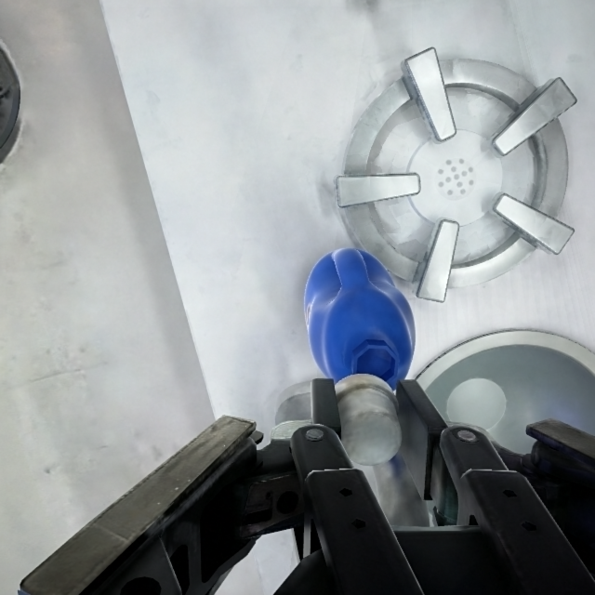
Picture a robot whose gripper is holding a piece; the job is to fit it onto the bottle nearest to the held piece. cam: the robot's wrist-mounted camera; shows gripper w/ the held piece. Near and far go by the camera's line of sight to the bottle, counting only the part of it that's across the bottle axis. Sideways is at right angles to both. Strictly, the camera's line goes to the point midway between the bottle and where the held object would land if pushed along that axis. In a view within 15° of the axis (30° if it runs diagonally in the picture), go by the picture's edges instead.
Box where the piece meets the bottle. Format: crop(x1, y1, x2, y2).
crop(280, 330, 420, 470)
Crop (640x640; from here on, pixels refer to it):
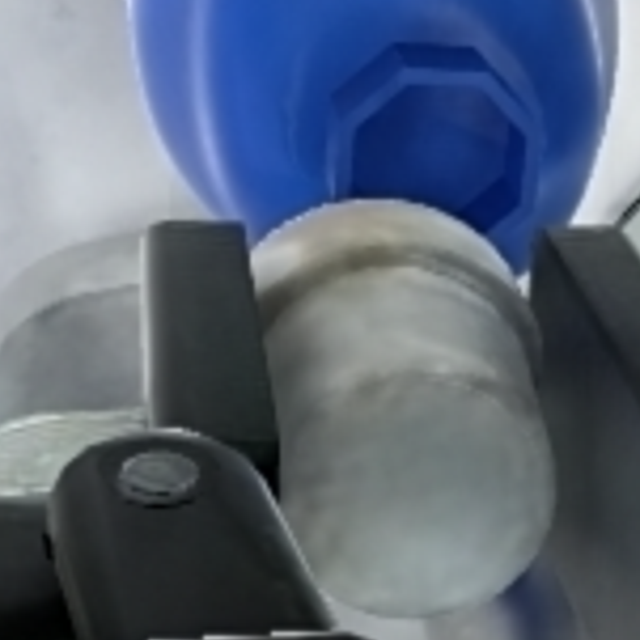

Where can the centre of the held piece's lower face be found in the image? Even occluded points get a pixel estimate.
(368, 346)

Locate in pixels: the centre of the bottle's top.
(438, 168)

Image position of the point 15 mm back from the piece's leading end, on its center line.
(397, 437)

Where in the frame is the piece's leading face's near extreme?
(315, 205)

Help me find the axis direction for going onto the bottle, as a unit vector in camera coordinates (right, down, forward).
[0.00, -0.22, 0.98]

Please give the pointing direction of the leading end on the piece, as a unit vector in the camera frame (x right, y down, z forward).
[-0.01, -0.22, 0.98]

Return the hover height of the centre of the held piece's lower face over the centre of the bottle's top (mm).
31.4

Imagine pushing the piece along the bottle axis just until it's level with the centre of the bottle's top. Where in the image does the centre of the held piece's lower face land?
(324, 197)

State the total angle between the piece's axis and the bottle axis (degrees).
0
